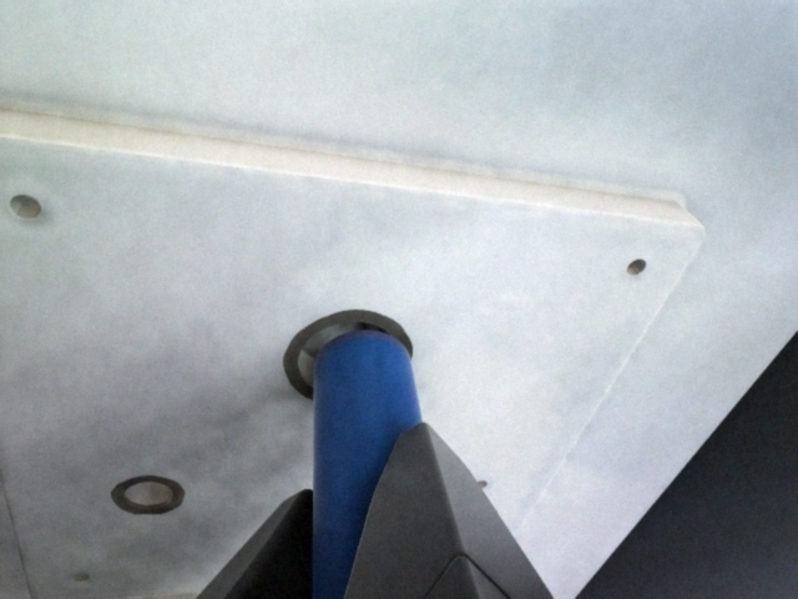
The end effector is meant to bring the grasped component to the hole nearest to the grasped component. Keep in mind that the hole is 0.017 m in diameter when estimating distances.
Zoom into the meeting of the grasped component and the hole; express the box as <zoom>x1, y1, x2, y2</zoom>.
<zoom>210, 210, 550, 550</zoom>
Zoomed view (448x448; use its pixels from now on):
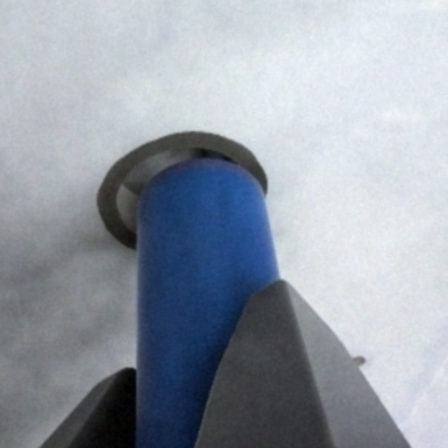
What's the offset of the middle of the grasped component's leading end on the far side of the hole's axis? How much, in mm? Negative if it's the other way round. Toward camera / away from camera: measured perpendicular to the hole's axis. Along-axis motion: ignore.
-1
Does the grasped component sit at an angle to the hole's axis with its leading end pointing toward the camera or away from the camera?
Away
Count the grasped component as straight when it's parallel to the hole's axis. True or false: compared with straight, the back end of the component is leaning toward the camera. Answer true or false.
true
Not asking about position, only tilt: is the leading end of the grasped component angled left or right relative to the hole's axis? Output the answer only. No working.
Right
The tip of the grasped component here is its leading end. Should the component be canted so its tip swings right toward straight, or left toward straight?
Left
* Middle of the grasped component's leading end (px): (201, 206)
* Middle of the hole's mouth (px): (183, 198)
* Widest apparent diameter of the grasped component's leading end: 128 px
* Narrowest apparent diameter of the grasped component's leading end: 96 px
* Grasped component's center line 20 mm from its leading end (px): (213, 331)
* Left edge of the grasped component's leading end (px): (138, 216)
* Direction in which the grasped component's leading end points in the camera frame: [-0.11, -0.57, 0.81]
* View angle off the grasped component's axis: 41 degrees
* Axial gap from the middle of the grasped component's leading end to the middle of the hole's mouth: 3 mm
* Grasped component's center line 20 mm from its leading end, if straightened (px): (228, 339)
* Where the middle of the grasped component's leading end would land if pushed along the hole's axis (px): (198, 191)
